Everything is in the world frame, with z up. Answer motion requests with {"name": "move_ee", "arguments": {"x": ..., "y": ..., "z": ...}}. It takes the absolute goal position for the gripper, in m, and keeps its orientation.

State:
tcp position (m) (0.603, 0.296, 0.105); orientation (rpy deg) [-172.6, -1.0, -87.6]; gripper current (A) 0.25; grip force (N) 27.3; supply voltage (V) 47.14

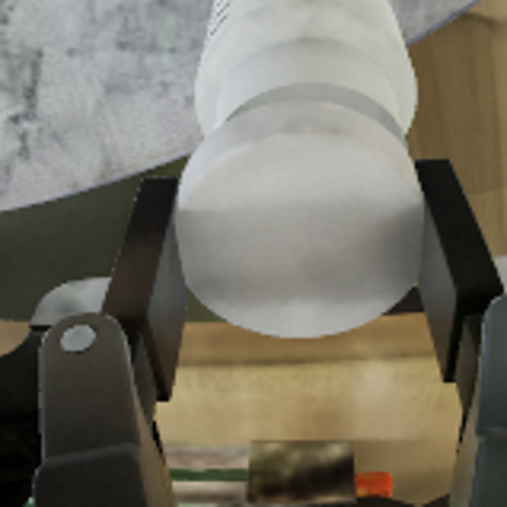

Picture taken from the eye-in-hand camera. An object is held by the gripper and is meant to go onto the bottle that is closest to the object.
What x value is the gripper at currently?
0.603
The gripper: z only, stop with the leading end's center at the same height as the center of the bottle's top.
{"name": "move_ee", "arguments": {"x": 0.603, "y": 0.296, "z": 0.094}}
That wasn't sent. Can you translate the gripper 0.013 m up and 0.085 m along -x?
{"name": "move_ee", "arguments": {"x": 0.518, "y": 0.296, "z": 0.118}}
